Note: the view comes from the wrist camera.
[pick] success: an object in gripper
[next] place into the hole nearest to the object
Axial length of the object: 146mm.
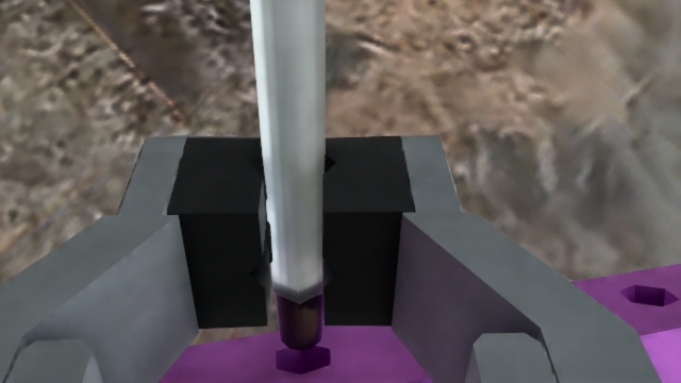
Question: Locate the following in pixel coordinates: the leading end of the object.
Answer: [301, 336]

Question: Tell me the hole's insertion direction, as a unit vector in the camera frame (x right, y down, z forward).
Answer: [0.04, 0.97, 0.24]

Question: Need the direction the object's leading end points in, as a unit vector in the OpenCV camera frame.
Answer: [-0.02, 0.76, 0.66]

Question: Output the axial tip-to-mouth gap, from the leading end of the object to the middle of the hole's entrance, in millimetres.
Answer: 3.6 mm

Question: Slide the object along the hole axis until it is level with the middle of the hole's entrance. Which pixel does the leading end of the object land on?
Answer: [302, 357]

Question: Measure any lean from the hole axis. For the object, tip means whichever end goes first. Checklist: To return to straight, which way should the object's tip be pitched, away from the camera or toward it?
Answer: The tip should be pitched 27.3° toward the camera.

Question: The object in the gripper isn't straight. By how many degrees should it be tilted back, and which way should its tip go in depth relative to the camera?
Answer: 27.3°, tip toward the camera

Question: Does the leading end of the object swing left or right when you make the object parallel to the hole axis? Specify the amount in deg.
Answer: right, 0.8 deg

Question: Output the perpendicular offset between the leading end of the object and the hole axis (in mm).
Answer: 0.2 mm
